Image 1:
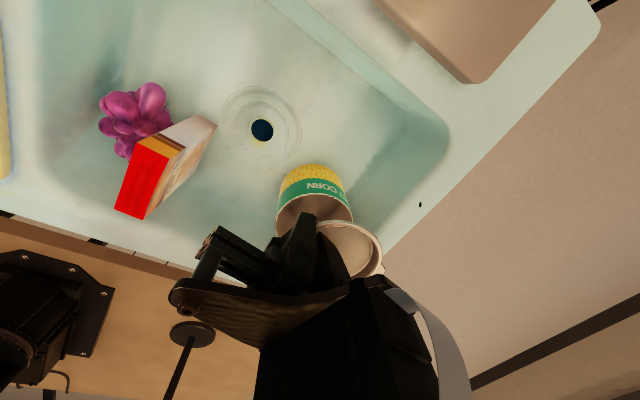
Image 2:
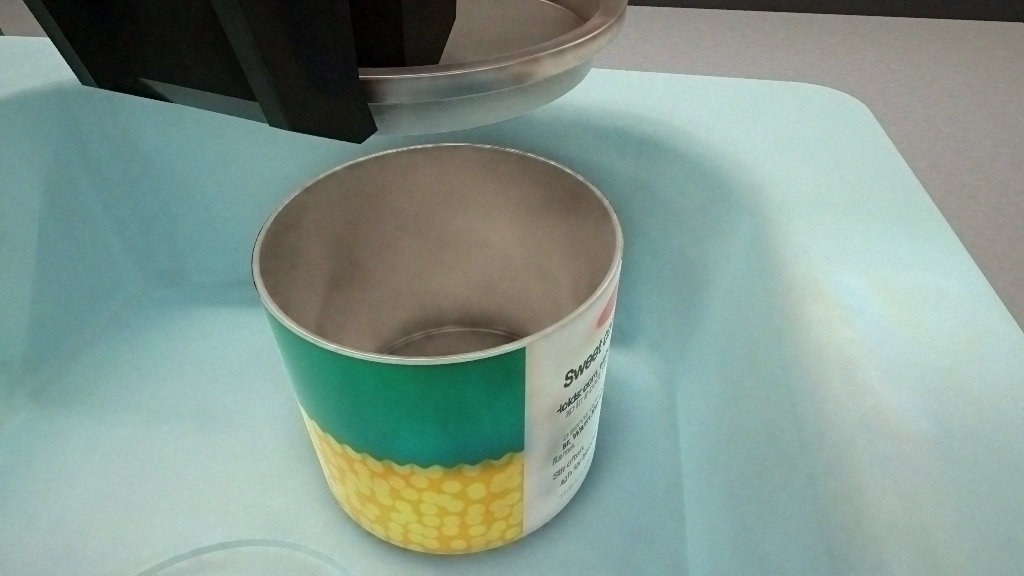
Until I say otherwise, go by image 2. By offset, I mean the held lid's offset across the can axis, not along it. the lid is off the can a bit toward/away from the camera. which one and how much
away, 11.2 mm
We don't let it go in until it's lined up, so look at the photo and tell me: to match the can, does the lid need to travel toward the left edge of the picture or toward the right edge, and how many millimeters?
Toward the right edge, 1.0 mm
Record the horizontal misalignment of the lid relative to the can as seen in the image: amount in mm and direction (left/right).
1.0 mm left
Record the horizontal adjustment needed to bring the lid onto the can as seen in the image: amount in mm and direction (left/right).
1.0 mm right
